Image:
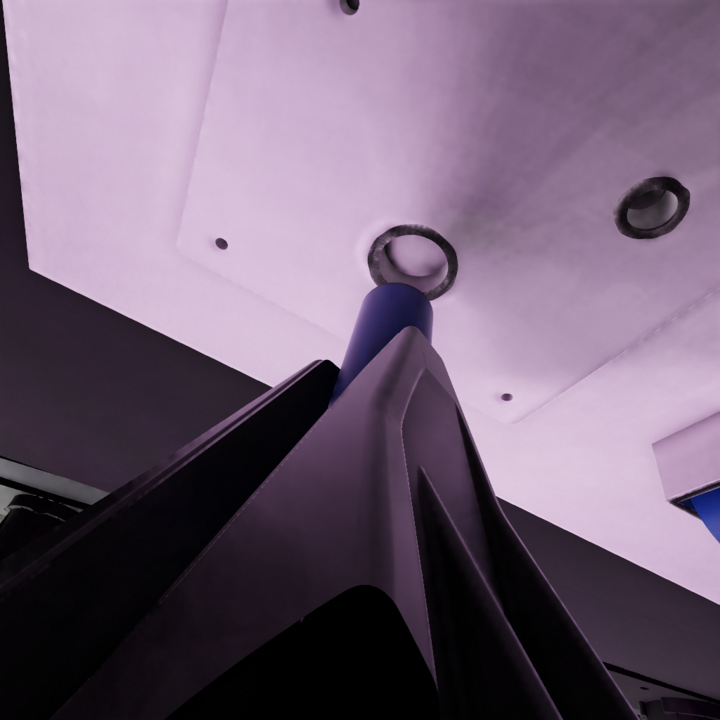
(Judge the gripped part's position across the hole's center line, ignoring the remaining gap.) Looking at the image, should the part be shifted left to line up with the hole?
No
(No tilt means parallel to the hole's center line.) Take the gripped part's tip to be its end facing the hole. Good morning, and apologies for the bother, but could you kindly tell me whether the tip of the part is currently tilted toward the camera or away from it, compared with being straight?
Away
